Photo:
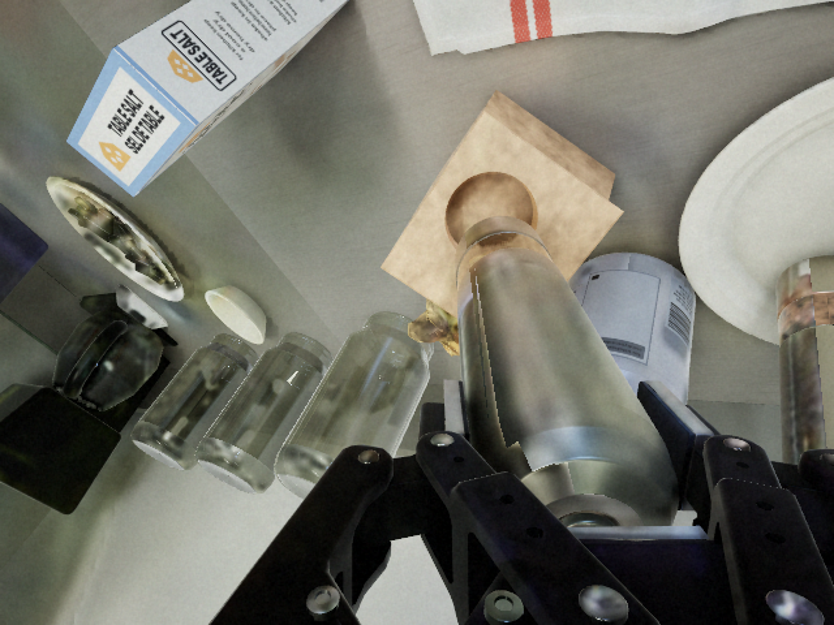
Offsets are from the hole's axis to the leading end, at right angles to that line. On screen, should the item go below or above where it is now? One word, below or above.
above
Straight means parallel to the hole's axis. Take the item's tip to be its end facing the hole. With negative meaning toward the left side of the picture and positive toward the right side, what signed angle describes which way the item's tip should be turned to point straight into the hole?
+1.7°
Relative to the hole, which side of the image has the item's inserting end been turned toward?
Left
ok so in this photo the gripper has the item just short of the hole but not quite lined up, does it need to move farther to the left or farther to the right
farther to the left
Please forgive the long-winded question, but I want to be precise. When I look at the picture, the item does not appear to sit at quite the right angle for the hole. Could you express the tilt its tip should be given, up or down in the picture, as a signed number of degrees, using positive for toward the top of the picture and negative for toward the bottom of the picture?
-5.8°
